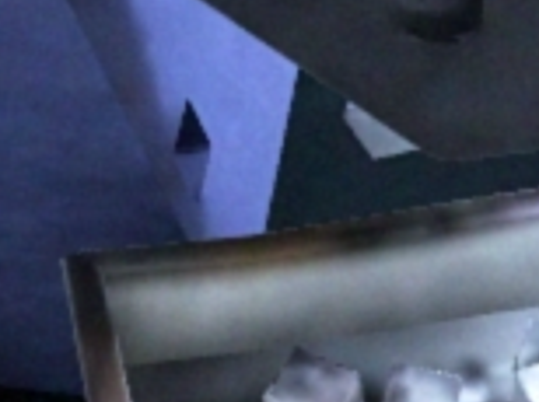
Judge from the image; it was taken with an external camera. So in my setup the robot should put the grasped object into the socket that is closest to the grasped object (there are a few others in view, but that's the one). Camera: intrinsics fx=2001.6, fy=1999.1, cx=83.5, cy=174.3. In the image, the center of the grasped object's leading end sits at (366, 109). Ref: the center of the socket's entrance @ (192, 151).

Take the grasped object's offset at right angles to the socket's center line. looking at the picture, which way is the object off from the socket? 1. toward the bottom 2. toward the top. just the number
2

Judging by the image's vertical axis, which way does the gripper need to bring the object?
Down

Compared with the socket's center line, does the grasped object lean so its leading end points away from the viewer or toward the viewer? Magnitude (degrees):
11° away

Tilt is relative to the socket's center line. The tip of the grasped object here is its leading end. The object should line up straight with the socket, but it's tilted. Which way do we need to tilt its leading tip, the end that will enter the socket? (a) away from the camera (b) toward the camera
b

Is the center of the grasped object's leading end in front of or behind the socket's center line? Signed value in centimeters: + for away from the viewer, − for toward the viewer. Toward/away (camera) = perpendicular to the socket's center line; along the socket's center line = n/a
-0.6

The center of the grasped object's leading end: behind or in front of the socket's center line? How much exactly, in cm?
0.6 cm in front

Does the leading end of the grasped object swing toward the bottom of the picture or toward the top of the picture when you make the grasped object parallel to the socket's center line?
Up

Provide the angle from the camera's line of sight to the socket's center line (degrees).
69

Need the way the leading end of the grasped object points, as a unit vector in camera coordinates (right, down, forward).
[-0.79, 0.21, 0.58]

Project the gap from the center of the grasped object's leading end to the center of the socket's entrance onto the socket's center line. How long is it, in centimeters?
1.7 cm
